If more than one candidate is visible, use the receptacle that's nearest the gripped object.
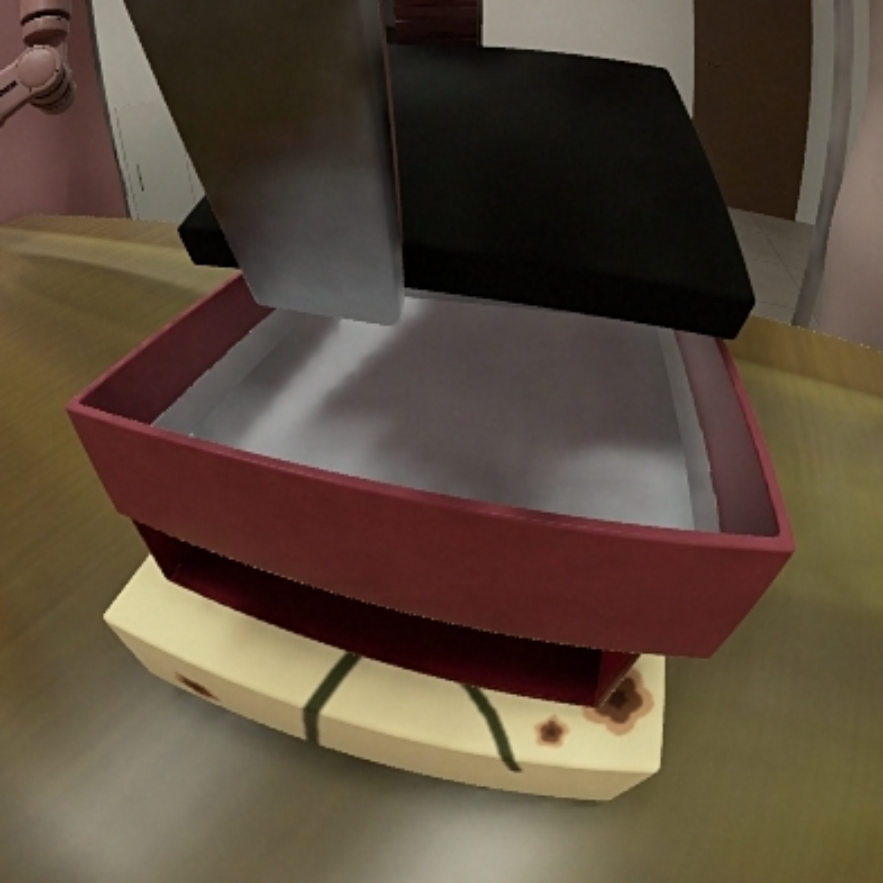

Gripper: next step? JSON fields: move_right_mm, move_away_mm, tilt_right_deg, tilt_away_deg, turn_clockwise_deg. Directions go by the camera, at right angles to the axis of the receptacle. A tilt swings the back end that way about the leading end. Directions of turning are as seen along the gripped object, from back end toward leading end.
{"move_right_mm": -5.9, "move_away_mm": -24.9, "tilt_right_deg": 0, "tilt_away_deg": 21, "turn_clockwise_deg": 1}
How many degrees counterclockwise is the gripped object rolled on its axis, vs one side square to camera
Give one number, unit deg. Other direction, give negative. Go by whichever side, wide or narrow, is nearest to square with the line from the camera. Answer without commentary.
-7
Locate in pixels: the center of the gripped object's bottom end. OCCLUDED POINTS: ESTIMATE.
(483, 150)
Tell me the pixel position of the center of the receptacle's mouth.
(450, 299)
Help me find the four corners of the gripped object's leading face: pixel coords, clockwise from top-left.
(346, 72), (663, 97), (735, 344), (192, 266)
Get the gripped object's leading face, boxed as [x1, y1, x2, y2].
[192, 72, 735, 344]
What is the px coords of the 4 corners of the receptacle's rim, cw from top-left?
(73, 403), (320, 218), (671, 242), (784, 539)
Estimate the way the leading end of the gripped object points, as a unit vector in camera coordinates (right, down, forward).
[0.15, 0.61, 0.78]
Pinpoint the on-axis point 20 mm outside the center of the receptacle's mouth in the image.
(447, 170)
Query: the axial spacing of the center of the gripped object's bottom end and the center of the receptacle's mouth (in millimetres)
19
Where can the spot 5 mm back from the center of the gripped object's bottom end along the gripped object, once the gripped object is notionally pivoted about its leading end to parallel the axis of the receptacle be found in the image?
(482, 123)
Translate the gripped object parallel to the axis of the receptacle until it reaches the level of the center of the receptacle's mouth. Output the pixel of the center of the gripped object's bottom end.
(484, 245)
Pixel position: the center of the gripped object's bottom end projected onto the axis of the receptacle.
(447, 177)
